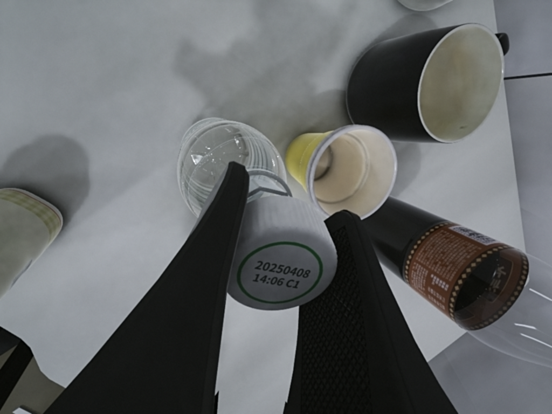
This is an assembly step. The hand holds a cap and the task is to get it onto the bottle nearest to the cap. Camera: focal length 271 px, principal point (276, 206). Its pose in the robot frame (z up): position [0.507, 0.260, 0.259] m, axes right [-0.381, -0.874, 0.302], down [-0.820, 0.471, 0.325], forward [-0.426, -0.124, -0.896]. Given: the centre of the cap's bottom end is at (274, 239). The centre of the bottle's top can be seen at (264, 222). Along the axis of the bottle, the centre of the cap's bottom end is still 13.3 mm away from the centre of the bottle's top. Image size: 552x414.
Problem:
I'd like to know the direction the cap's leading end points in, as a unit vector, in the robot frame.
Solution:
[0.13, -0.25, -0.96]
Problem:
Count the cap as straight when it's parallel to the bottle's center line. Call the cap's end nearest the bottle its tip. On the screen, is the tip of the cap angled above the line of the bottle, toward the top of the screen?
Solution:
Yes
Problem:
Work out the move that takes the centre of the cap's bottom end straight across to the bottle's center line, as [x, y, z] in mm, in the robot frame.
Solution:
[-0.3, -0.6, 0.0]
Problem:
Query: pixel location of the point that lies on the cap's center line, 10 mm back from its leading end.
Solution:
(278, 263)
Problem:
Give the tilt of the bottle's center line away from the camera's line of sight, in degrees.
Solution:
27
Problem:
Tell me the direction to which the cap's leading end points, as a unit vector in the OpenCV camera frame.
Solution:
[-0.12, -0.54, 0.84]
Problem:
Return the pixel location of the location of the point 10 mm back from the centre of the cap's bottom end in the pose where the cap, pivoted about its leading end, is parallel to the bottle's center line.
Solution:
(285, 255)
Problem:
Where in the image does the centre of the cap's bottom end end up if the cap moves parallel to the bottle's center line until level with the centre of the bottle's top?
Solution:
(262, 222)
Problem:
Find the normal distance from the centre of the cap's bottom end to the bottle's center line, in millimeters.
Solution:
0.7
